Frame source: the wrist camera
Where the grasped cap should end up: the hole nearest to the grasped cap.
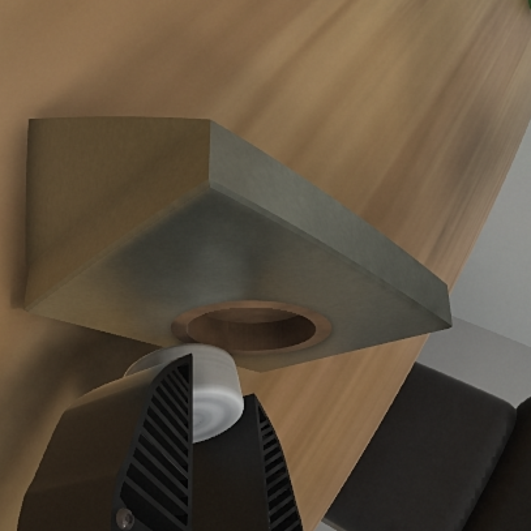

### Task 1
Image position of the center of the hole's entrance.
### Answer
[251, 331]
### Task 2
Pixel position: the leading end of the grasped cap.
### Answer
[178, 377]
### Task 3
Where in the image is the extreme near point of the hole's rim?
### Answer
[256, 307]
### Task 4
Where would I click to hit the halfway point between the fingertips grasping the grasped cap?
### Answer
[183, 387]
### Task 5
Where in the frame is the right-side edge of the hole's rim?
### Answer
[314, 333]
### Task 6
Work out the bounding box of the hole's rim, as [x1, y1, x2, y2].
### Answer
[186, 307, 315, 350]
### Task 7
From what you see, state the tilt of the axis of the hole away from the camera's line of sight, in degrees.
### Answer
70.7°
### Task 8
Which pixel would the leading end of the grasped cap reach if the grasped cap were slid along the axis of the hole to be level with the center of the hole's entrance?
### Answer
[180, 348]
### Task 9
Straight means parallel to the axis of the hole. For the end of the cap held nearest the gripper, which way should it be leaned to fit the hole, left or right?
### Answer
left
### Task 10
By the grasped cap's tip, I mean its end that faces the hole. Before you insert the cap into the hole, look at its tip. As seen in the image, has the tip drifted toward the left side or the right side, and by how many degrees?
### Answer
The left side, 13.4 degrees
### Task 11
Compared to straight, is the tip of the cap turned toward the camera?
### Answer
No
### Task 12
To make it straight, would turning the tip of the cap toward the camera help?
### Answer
Yes
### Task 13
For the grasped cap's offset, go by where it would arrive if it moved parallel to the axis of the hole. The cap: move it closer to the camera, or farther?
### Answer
Closer
